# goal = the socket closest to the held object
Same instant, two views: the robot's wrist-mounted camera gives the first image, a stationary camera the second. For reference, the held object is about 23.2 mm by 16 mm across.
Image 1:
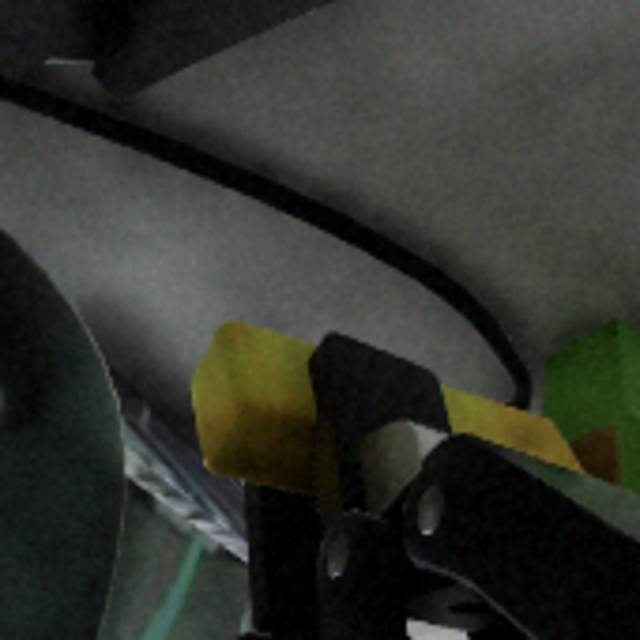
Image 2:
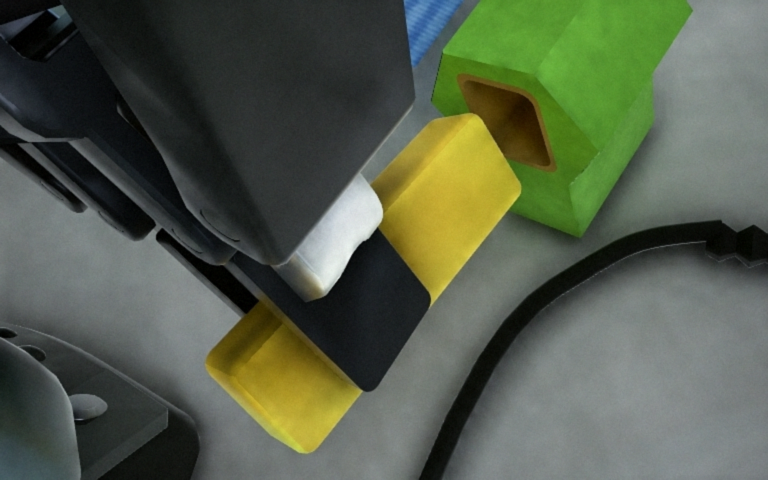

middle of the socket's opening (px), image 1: x=581, y=496
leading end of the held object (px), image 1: x=555, y=481
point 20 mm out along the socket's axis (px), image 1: x=513, y=459
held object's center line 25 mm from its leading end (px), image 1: x=459, y=456
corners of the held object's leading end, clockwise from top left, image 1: x=554, y=418, x=602, y=494, x=555, y=546, x=513, y=469
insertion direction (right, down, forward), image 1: [0.76, 0.41, 0.51]
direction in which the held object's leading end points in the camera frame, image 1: [0.78, 0.23, 0.59]
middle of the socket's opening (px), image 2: x=507, y=124
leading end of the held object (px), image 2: x=480, y=151
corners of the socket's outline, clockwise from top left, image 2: x=459, y=77, x=531, y=95, x=552, y=169, x=488, y=148
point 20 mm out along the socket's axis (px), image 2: x=460, y=192
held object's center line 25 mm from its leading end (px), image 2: x=414, y=226
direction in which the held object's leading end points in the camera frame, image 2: [0.61, -0.68, 0.41]
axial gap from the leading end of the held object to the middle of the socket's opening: 9.3 mm
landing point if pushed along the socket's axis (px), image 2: x=502, y=121
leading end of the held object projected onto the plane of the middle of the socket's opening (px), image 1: x=586, y=497
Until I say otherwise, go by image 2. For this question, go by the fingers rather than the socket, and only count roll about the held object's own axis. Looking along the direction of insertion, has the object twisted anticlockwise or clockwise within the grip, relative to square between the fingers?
anticlockwise
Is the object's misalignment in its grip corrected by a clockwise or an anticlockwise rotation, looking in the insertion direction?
Clockwise
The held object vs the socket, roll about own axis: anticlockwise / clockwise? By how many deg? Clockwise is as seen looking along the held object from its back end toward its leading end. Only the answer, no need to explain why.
25 degrees anticlockwise
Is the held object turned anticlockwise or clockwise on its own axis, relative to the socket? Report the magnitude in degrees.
25 degrees anticlockwise
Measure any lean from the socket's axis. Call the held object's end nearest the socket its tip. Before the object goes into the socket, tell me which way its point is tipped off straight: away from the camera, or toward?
Away
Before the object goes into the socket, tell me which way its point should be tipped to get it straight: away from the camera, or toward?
Toward
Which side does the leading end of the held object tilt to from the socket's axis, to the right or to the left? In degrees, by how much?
5 degrees right
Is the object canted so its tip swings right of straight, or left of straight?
Right
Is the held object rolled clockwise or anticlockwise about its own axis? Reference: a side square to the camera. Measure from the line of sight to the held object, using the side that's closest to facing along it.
clockwise
